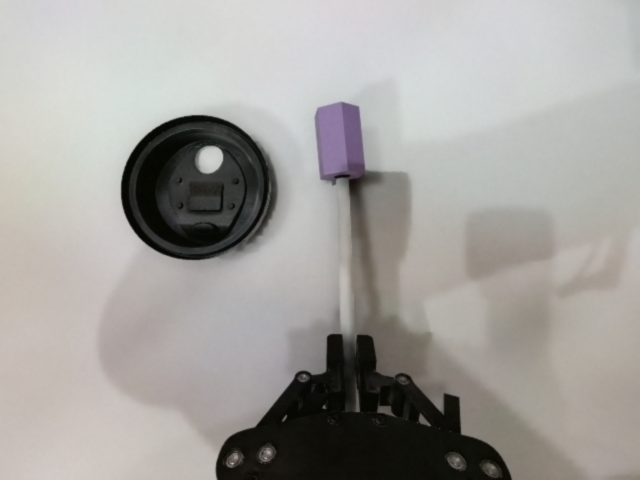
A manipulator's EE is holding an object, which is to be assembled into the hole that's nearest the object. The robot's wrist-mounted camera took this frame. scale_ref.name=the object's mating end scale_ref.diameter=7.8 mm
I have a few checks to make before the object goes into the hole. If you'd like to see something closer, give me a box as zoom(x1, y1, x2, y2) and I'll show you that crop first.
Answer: zoom(290, 140, 390, 240)
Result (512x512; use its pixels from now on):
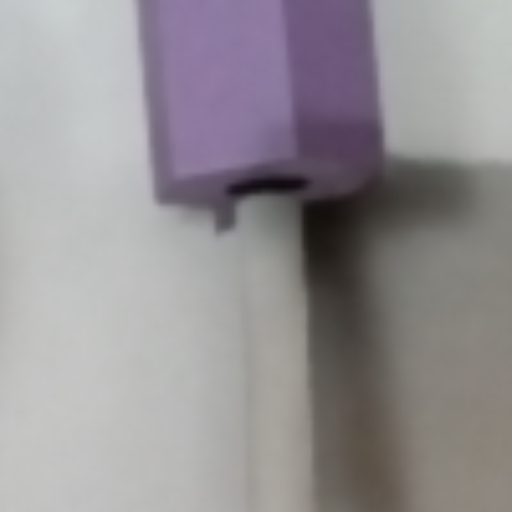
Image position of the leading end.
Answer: x=268, y=207
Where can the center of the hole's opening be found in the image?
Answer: x=267, y=186
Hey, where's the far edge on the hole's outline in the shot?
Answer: x=268, y=195
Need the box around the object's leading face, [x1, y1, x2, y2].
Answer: [236, 192, 300, 222]
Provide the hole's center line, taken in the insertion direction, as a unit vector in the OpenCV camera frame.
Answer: [-0.09, -1.00, 0.02]
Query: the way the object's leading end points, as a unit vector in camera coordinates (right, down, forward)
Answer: [0.00, -0.96, 0.29]
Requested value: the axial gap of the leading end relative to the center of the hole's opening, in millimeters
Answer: 1.0 mm
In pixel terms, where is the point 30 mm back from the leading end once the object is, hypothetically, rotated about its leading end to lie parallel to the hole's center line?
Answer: x=292, y=459
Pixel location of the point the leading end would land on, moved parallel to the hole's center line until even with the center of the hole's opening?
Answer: x=267, y=198
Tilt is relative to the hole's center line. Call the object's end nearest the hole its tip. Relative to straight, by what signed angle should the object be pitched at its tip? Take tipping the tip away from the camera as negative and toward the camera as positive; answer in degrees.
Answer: +16°
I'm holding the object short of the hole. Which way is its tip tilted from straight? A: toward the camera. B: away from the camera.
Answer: B
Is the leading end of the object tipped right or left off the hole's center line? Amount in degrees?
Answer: right, 4°
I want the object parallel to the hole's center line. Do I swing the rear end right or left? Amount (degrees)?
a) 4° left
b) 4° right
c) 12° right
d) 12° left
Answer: b
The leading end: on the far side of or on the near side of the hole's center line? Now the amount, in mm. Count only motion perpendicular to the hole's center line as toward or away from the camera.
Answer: Unclear from this view: probably between 5.0 mm to the far side and 17.0 mm to the far side. I'd look again from closer, or from another side.
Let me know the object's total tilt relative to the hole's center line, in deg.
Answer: 17°
